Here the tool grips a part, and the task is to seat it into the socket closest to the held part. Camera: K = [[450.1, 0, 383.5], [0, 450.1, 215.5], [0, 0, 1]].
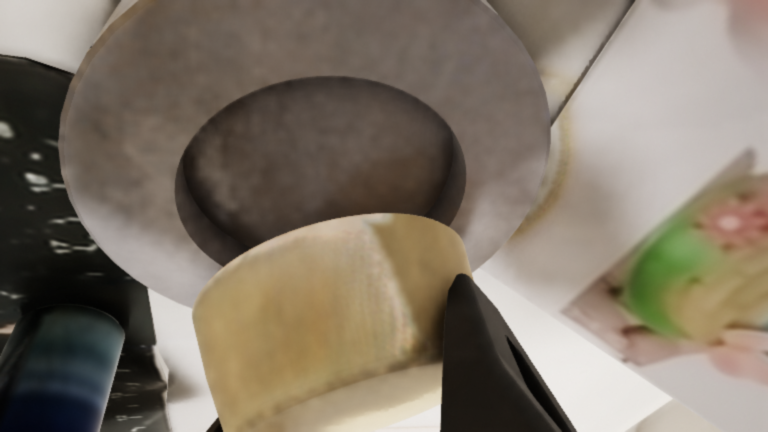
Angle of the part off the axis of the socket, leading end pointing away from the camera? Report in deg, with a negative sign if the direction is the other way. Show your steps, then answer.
If it were straight, the part would be seen about 55° from end-on
It's seen about 65° from end-on
Its rear end leans 65 - 55 = 10° away from the camera, so its leading end points towards the camera
Final answer: -10
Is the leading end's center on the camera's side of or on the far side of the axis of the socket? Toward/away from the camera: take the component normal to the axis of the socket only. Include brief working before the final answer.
Leading end at (337, 293), socket at (328, 205)
Gap along the axis ≈ 14.0 mm
Pushed straight in, it lands at (332, 249)
Its miss has a component of 44.7 px away from the camera
Scale that way ≈ 2.73 px/mm
Offset = 44.7 / 2.73 = 16.4 mm
Final answer: far side
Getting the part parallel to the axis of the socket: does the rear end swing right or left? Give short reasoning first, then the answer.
Leading end at (337, 293)
20 mm back along its center line: (357, 373)
If it were straight, that would be at (345, 370)
The difference has a component of 11.9 px right
At about 4.65 px/mm, that's 11.9 / 4.65 = 2.6 mm
Its rear end leans asin(2.6 / 20) = 7° that way, so its leading end points left
Final answer: left
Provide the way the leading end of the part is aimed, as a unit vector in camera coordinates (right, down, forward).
[-0.28, -0.79, 0.54]
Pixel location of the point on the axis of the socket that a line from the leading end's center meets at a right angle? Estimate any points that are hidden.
(333, 249)
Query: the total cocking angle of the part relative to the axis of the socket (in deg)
13°
